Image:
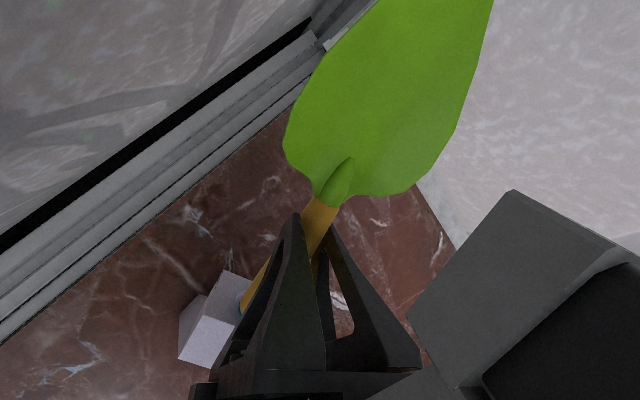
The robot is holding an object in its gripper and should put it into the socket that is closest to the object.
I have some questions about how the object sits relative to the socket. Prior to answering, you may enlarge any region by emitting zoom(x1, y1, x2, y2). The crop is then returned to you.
zoom(170, 190, 350, 370)
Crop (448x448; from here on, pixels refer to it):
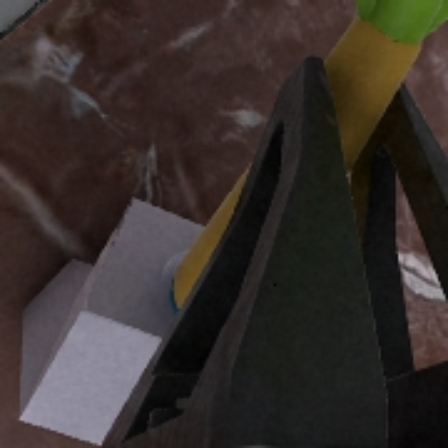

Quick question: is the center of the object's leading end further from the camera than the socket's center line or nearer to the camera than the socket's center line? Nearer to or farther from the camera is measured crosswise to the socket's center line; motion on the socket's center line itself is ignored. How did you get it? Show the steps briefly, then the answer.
Leading end at [215, 299], socket at [208, 289]
Gap along the axis ≈ 7.2 mm
Pushed straight in, it lands at [205, 314]
Its miss has a component of 23.0 px nearer to the camera
Scale that way ≈ 2.84 px/mm
Offset = 23.0 / 2.84 = 8.1 mm
Answer: Nearer

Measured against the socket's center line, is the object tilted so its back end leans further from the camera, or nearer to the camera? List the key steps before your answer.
If it were straight, the object would be seen about 43° from end-on
It's seen about 35° from end-on
Its back end leans 43 - 35 = 8° nearer to the camera, so its leading end points further from the camera
Answer: Nearer

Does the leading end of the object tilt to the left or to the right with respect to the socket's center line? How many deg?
1° right
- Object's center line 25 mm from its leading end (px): [249, 247]
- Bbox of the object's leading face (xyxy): [168, 257, 260, 345]
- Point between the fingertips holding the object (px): [343, 80]
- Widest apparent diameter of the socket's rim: 97 px
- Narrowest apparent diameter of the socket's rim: 78 px
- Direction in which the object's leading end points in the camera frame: [-0.46, 0.74, 0.49]
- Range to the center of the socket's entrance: 21.7 cm
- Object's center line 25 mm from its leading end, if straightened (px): [255, 241]
